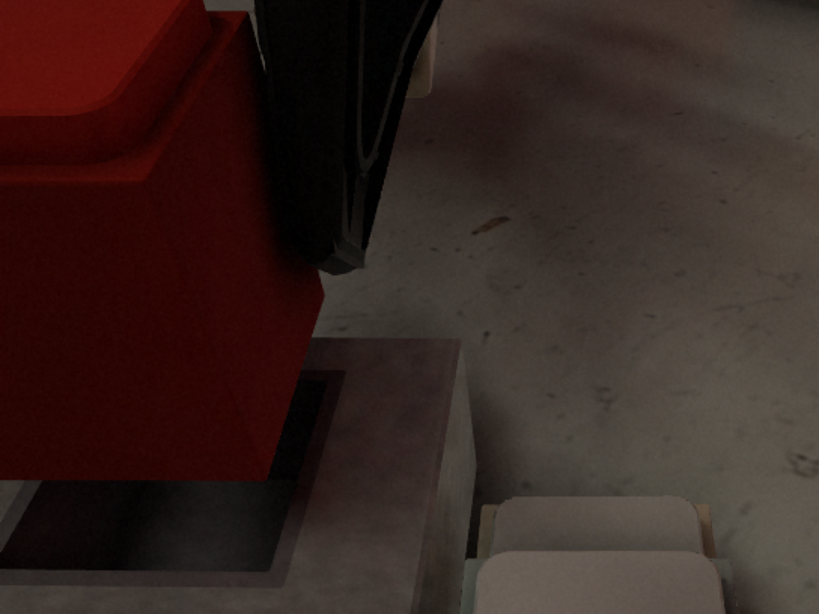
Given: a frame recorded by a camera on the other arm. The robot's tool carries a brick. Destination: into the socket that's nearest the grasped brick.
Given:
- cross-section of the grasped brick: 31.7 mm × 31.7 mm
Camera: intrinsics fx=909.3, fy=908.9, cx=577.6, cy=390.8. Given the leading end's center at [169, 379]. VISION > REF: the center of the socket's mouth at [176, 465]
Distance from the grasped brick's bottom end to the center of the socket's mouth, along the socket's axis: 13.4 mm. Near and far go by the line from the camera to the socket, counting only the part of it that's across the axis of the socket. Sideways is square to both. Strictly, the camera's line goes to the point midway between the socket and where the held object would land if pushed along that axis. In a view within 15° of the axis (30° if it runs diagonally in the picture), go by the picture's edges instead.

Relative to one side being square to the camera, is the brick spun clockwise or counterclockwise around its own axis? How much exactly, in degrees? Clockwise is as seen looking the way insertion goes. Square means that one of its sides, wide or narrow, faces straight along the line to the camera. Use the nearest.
Clockwise, 33°
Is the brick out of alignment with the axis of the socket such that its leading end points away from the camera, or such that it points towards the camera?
Away
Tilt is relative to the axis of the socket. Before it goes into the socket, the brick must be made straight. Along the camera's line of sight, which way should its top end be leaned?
Away from the camera
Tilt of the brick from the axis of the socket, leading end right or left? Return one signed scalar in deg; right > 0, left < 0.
1
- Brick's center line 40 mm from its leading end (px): [22, 65]
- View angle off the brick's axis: 50°
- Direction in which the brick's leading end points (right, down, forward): [0.01, 0.70, 0.72]
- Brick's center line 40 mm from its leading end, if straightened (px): [31, 57]
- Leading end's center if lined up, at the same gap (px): [141, 391]
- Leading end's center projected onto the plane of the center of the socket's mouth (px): [201, 453]
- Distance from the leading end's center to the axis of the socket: 3.4 mm
